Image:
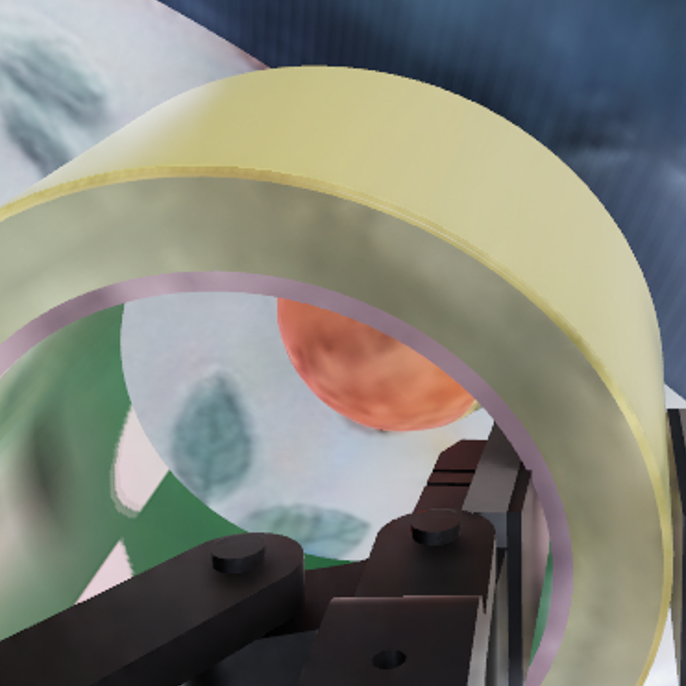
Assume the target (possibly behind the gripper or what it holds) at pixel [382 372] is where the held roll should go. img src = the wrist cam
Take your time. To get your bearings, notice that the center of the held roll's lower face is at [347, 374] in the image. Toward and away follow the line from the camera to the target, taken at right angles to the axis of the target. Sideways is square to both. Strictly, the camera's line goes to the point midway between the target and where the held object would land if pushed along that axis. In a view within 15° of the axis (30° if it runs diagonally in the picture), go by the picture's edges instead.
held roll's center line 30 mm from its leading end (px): [293, 482]
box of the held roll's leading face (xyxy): [31, 64, 663, 628]
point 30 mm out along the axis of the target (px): [339, 489]
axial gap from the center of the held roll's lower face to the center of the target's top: 6 mm
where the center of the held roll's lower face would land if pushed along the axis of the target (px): [356, 353]
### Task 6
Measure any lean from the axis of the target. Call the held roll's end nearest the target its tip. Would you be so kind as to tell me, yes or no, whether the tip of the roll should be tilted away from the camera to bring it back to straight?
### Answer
No
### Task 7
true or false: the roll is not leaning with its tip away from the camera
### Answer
false
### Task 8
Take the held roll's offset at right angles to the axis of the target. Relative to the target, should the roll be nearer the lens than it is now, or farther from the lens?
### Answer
Farther
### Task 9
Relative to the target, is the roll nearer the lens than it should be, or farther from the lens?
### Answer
Nearer
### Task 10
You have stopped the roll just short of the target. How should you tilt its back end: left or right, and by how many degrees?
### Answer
Right, 2°
